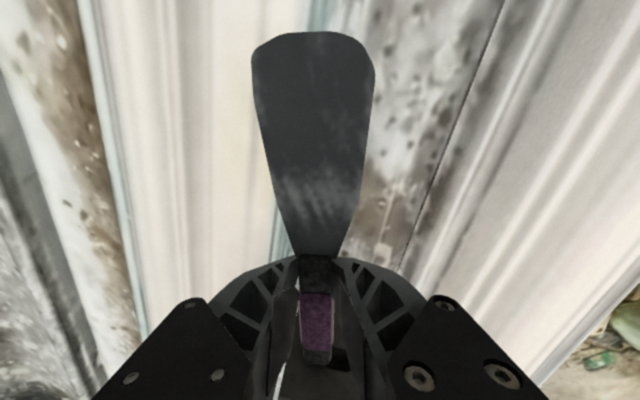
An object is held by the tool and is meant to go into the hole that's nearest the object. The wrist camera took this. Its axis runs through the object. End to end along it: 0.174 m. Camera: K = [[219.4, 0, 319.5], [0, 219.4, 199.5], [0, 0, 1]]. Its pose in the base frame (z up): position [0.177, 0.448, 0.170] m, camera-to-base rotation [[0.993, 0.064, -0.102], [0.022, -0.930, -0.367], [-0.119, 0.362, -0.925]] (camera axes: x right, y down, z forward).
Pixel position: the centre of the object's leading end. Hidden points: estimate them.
(317, 357)
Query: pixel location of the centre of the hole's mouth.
(338, 358)
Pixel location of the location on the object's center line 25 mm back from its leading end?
(317, 331)
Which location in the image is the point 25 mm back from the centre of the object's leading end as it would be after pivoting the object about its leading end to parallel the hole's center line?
(323, 330)
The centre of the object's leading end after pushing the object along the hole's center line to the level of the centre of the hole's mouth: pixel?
(316, 360)
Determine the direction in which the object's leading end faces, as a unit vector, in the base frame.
[0.03, -1.00, -0.03]
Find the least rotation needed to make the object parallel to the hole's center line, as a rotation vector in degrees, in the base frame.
[-2, 0, -9]
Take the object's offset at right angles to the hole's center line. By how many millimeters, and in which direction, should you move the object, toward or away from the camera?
7 mm away from the camera
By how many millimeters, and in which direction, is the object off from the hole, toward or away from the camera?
7 mm toward the camera
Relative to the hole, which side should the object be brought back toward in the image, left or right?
Right
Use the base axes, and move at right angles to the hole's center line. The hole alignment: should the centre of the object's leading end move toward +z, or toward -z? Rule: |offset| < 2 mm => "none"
-z
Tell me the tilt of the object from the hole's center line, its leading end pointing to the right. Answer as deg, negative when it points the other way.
9
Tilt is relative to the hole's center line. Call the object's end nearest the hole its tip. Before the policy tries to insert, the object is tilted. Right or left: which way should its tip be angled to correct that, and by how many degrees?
Left, 9 degrees
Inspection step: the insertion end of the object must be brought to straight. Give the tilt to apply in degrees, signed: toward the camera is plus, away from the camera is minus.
3°
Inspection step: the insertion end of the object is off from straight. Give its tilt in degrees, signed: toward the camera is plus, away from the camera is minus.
-3°
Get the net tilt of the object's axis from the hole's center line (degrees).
9
